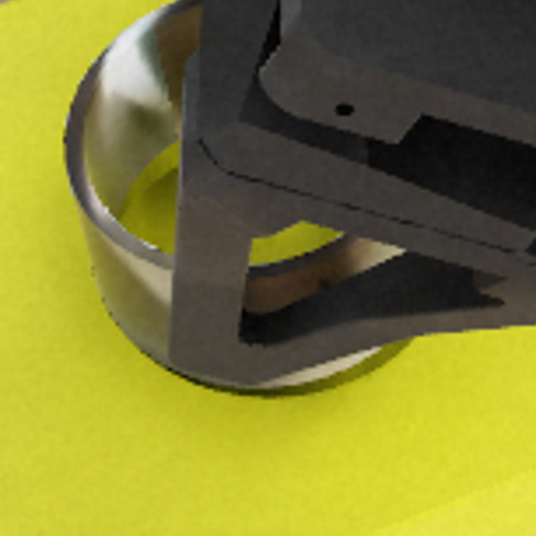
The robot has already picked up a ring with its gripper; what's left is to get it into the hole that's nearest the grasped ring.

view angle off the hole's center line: 31°
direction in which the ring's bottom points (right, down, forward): [0.15, 0.63, 0.76]
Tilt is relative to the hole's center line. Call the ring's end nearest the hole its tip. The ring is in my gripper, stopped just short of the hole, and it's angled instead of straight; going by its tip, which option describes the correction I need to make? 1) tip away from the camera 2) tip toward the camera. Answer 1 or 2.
1
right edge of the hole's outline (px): [457, 222]
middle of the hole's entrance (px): [272, 234]
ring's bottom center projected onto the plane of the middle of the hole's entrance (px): [268, 250]
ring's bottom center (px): [267, 237]
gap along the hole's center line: 0.41 cm
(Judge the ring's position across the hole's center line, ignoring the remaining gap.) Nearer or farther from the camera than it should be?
nearer
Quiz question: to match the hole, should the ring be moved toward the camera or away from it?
Away from it
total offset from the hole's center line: 0.31 cm
